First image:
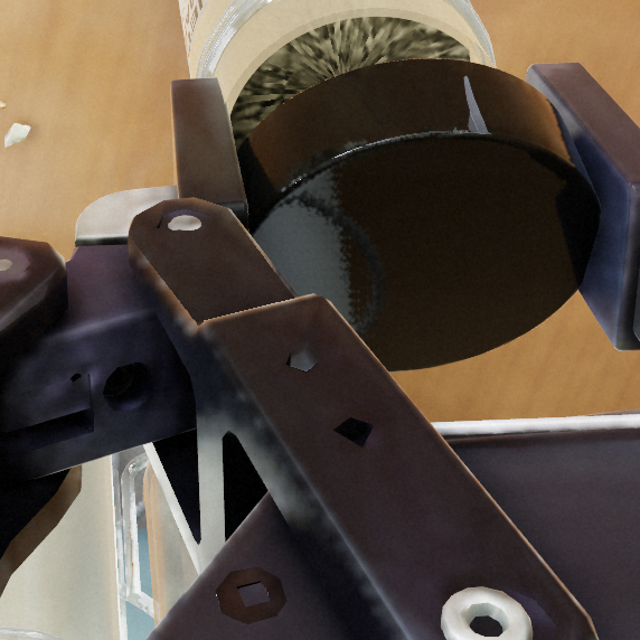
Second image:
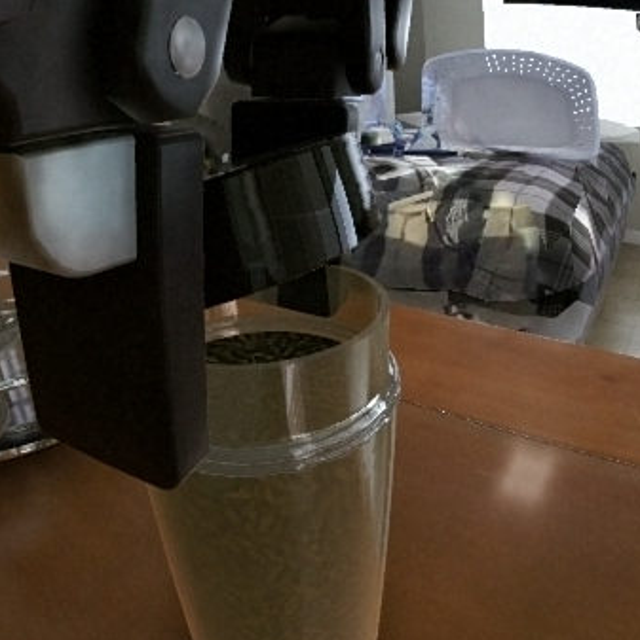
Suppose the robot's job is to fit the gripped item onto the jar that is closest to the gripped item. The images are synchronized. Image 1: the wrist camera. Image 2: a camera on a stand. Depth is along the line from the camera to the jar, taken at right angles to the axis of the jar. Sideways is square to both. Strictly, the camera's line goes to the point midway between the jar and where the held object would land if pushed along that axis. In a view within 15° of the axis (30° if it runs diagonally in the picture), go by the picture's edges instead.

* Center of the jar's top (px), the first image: [363, 142]
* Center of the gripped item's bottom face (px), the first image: [395, 187]
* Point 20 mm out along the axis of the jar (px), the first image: [398, 232]
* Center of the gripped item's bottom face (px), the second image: [225, 261]
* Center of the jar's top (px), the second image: [254, 302]
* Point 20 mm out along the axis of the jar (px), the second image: [242, 167]
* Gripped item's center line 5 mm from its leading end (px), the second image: [214, 227]
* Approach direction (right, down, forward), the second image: [0.07, 0.95, 0.31]
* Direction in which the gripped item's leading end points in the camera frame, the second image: [0.29, 0.94, 0.20]
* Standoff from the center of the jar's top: 7.1 mm
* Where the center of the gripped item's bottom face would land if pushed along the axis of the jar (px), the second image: [230, 307]
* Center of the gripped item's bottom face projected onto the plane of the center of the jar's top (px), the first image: [383, 157]
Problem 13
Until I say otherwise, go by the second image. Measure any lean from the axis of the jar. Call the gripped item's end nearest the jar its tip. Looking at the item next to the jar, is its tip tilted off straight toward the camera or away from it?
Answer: Its tip is tilted off toward the camera.
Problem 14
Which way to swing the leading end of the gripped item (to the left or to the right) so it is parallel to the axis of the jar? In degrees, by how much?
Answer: Left, 13°
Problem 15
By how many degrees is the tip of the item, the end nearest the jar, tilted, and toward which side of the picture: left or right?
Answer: 13° to the right
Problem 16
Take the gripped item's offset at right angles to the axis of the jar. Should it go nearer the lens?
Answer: No
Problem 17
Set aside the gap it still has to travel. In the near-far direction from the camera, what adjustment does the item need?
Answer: Move it farther from the camera.
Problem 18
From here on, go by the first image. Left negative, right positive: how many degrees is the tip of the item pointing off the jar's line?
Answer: 5°
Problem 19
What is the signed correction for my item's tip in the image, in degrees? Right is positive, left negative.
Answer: -5°
